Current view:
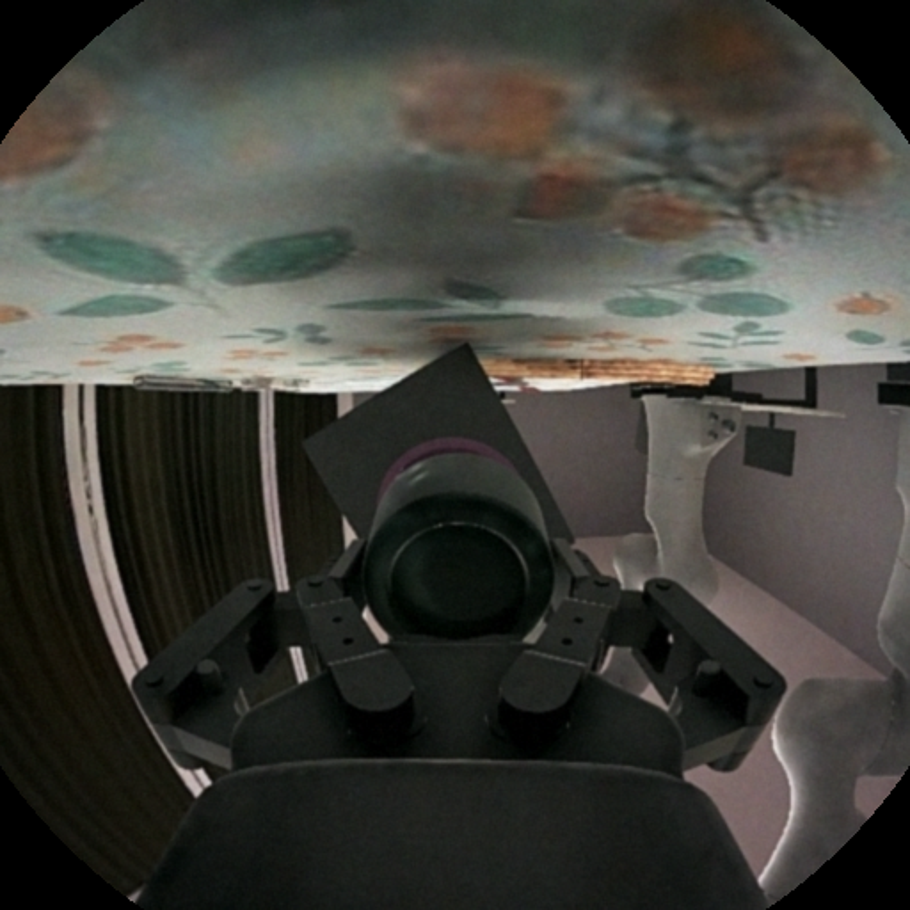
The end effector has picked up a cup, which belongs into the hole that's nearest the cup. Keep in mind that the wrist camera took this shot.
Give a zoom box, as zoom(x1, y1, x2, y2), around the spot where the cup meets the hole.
zoom(270, 400, 580, 710)
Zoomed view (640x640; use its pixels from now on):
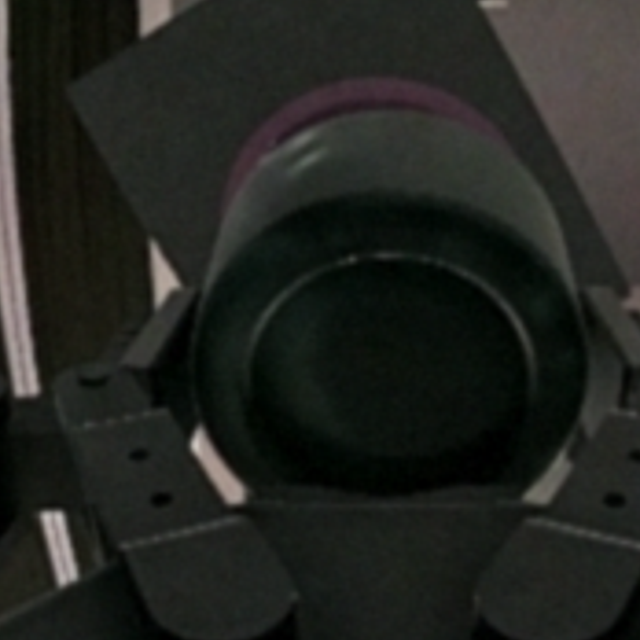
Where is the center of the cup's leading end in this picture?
x=390, y=286
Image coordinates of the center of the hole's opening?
x=377, y=237
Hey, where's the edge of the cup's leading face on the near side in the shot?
x=402, y=109
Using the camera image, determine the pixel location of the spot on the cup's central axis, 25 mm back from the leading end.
x=389, y=333
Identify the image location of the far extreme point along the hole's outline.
x=369, y=363
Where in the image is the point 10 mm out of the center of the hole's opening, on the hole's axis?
x=376, y=247
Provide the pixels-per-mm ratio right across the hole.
3.5
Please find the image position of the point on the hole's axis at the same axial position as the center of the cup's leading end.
x=370, y=305
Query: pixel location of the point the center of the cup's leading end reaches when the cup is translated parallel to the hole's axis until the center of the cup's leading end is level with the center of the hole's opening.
x=392, y=222
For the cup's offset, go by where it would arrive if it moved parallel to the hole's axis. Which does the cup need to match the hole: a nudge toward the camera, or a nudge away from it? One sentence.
It needs a nudge away from the camera.
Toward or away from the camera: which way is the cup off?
Toward the camera
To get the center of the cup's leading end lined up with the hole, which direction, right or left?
Left
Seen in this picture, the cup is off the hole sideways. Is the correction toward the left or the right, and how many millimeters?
Toward the left, 3.9 mm
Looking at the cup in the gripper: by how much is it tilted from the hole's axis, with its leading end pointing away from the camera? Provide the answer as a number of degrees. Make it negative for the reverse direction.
0
